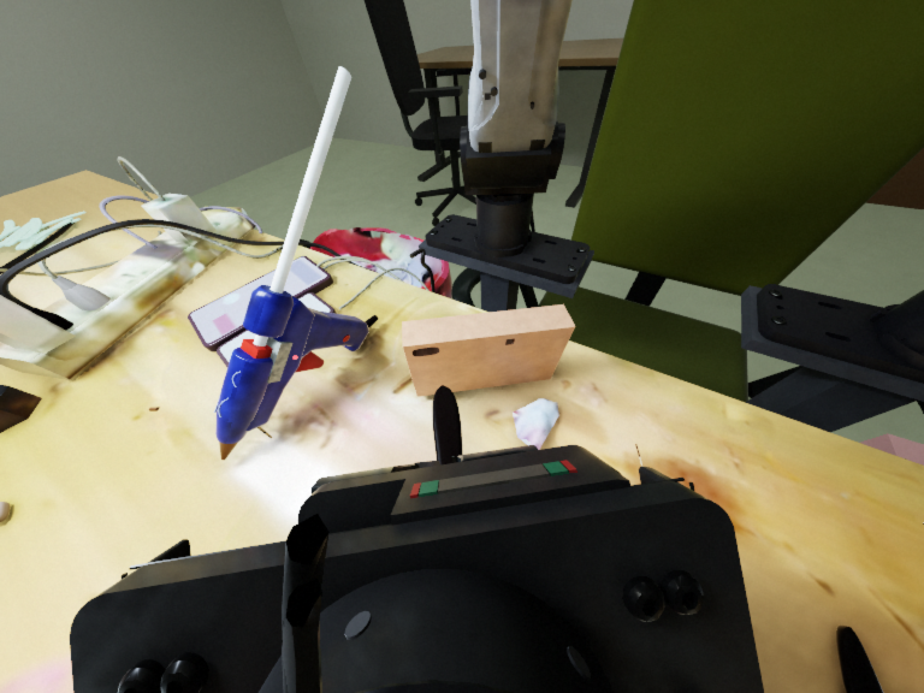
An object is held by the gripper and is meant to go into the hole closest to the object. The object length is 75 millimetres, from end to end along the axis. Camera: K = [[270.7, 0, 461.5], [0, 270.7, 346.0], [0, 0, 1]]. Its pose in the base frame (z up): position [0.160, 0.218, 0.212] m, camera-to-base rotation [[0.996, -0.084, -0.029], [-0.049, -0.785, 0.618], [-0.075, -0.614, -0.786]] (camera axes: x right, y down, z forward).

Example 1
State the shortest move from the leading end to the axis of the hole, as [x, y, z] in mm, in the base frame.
[-8.5, -0.8, 2.7]
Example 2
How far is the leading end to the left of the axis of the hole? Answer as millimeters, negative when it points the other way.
-8.8
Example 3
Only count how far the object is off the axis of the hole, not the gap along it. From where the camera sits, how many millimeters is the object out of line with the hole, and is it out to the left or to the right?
8.8 mm, to the right
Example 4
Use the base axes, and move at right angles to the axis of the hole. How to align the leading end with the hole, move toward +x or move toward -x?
-x
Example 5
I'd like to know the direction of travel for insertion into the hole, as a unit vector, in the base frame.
[-0.09, 1.00, 0.00]
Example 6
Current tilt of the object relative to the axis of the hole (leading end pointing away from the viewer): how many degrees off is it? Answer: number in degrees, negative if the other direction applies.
-2
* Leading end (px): (443, 387)
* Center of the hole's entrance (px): (425, 351)
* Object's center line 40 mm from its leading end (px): (448, 453)
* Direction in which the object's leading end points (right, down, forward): [-0.12, -0.80, 0.59]
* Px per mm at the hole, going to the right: 1.5
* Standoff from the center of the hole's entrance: 27.8 mm
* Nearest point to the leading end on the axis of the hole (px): (428, 387)
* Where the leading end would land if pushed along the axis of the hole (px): (439, 352)
